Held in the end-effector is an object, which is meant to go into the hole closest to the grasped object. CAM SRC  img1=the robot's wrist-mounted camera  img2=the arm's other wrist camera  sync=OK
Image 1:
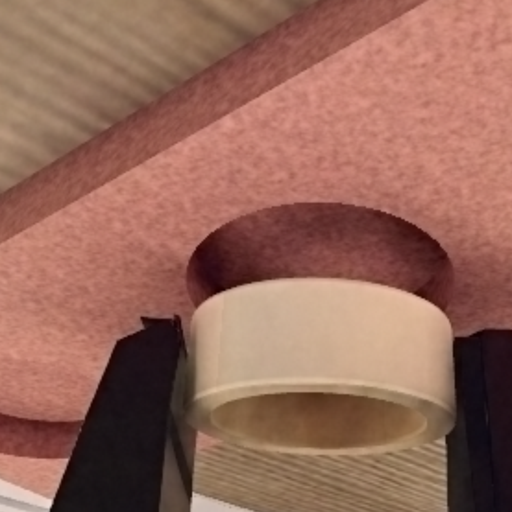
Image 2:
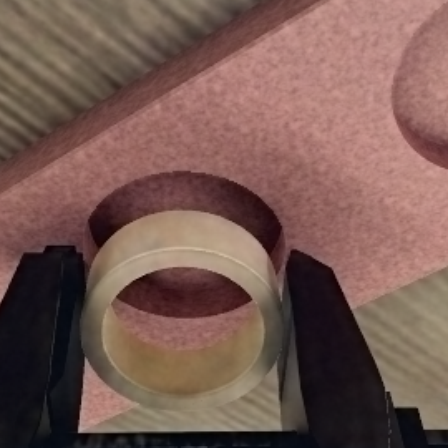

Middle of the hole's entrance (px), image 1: (320, 288)
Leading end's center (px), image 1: (321, 327)
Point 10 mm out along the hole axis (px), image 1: (320, 340)
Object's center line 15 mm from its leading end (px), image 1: (318, 423)
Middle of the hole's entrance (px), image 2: (185, 250)
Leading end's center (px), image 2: (183, 290)
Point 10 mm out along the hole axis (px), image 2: (184, 283)
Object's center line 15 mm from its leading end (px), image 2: (183, 335)
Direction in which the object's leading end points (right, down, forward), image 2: [-0.06, -0.45, 0.89]
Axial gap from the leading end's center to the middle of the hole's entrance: 9.4 mm
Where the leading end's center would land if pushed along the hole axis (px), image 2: (184, 259)
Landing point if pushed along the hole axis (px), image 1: (321, 278)

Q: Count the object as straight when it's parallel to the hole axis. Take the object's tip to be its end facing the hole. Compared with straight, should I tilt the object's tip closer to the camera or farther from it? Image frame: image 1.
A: Farther from the camera.

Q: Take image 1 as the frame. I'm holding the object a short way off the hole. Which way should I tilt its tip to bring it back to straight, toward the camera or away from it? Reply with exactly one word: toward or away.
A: away

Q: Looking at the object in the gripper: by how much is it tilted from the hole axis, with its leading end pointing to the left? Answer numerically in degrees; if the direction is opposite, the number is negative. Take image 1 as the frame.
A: -1

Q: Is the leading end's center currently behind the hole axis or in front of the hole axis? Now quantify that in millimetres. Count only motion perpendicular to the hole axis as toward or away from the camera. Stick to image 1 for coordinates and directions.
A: In front, 2.8 mm

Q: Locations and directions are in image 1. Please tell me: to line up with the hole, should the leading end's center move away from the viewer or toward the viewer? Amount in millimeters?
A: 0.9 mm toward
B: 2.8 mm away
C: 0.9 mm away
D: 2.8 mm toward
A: B

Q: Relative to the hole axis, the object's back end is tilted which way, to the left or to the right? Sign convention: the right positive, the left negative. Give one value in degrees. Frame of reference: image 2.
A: 1
